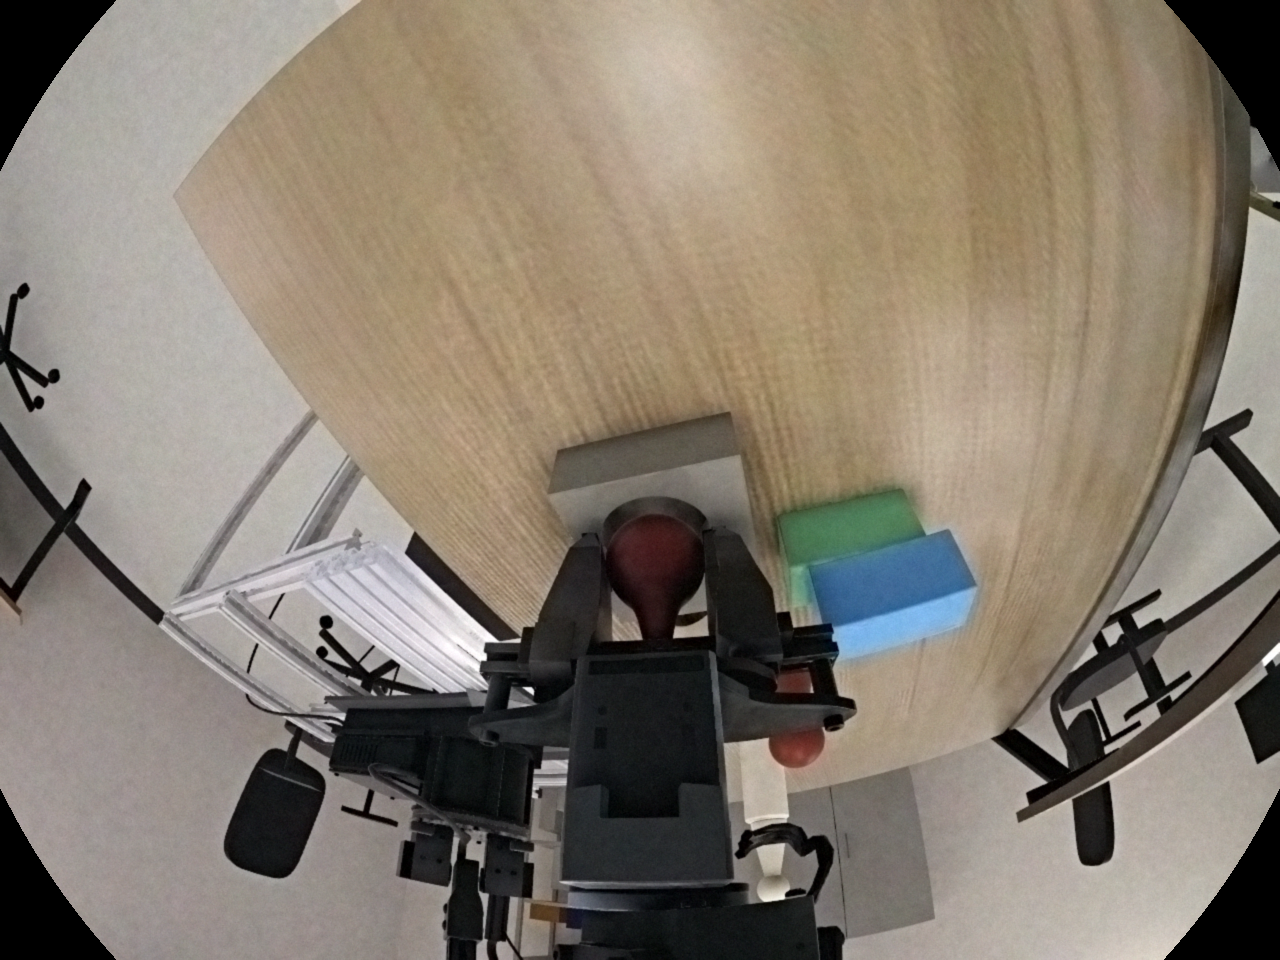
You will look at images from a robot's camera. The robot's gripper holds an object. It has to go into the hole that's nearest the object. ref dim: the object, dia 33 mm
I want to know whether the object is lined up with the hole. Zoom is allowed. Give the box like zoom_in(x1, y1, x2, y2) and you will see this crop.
zoom_in(510, 380, 790, 660)
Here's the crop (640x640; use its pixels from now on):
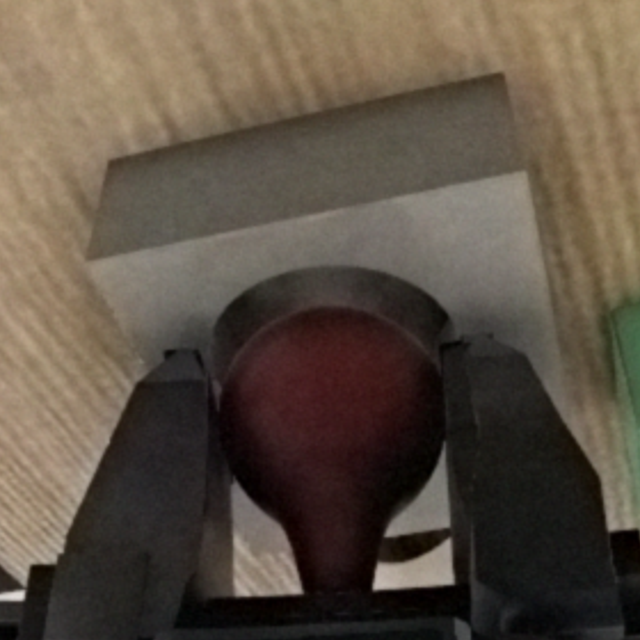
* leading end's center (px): (331, 373)
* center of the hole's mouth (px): (334, 357)
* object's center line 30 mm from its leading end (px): (336, 534)
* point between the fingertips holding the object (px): (331, 391)
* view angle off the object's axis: 45°
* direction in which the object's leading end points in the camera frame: [0.00, -0.61, 0.79]
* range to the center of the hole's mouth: 17.3 cm
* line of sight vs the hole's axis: 48°
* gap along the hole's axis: 4.9 mm
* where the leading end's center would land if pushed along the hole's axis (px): (331, 349)
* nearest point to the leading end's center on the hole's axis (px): (334, 381)
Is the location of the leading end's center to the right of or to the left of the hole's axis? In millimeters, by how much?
left, 0.4 mm
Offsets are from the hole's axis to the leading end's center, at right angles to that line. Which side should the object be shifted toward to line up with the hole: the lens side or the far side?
the far side
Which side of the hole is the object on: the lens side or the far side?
the lens side
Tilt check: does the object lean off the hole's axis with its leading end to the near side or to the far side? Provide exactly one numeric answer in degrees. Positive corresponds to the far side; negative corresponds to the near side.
3
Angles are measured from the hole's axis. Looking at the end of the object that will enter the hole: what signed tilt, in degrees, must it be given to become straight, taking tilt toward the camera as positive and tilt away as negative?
3°
